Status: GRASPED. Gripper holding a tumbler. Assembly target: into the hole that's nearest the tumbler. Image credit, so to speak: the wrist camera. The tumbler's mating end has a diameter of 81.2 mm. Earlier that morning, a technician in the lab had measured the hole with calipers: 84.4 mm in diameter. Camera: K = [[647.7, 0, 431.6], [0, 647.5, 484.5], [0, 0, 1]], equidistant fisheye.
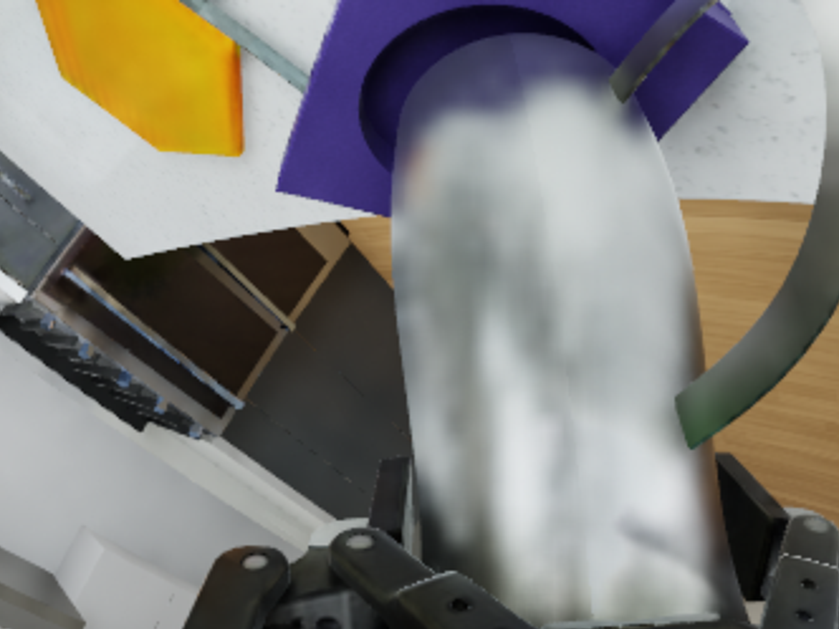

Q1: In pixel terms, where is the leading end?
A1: [519, 128]
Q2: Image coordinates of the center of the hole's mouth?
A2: [487, 115]
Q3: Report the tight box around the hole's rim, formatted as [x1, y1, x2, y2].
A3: [359, 4, 613, 203]
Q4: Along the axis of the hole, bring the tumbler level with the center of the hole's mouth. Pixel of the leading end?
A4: [518, 125]
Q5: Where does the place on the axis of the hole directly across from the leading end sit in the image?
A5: [488, 118]
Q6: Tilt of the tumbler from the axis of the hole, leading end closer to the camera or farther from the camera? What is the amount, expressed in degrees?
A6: 1° closer
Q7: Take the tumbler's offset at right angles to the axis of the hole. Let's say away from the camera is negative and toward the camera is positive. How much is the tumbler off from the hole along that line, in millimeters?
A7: -6.0 mm
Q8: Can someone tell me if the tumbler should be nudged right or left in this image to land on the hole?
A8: It should be nudged left.
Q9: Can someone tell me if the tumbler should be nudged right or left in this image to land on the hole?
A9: It should be nudged left.
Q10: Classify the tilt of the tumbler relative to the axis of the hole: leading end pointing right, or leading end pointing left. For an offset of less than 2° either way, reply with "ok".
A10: ok
